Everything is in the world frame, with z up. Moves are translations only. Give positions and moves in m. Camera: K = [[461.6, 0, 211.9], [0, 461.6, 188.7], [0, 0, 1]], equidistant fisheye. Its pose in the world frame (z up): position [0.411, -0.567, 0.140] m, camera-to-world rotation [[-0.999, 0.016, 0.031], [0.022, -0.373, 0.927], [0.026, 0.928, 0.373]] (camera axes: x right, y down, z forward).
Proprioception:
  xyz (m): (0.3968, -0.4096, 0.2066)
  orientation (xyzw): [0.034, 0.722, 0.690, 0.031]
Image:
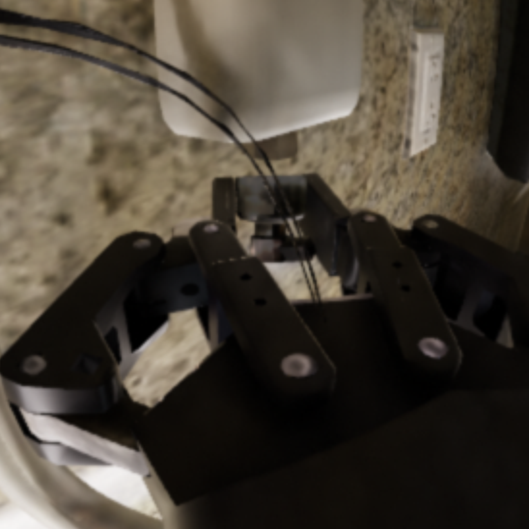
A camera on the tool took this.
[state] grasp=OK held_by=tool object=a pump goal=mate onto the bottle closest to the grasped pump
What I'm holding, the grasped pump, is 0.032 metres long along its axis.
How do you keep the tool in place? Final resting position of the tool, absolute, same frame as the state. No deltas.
(0.3968, -0.4096, 0.2066)
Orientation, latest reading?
[0.034, 0.722, 0.690, 0.031]
